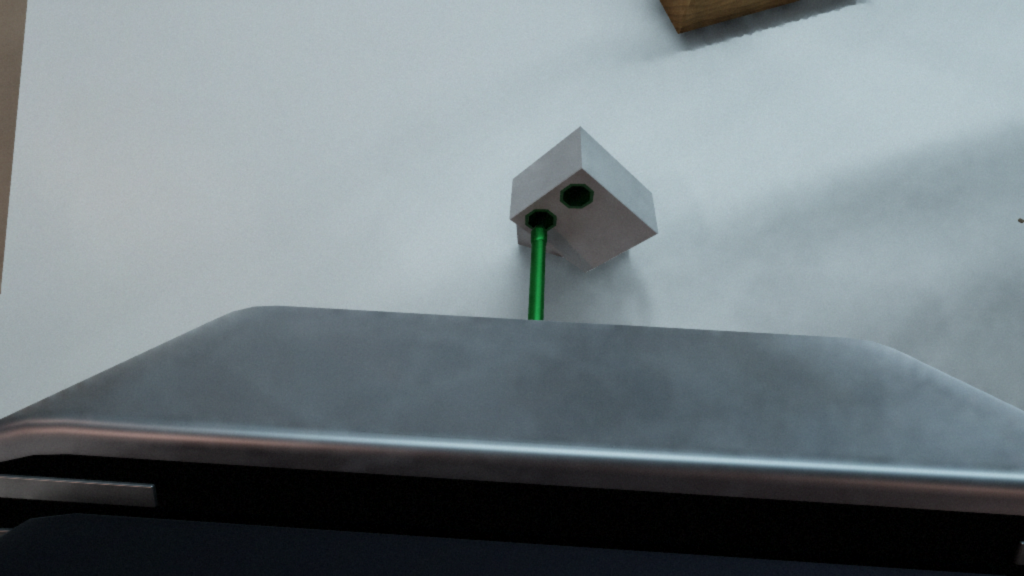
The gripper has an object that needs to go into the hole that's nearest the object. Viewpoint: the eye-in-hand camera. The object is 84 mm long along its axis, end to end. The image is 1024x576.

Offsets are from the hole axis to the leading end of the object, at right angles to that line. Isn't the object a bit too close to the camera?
No

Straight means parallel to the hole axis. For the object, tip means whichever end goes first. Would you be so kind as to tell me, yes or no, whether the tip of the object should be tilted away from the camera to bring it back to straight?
Yes

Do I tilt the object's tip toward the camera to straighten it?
No.
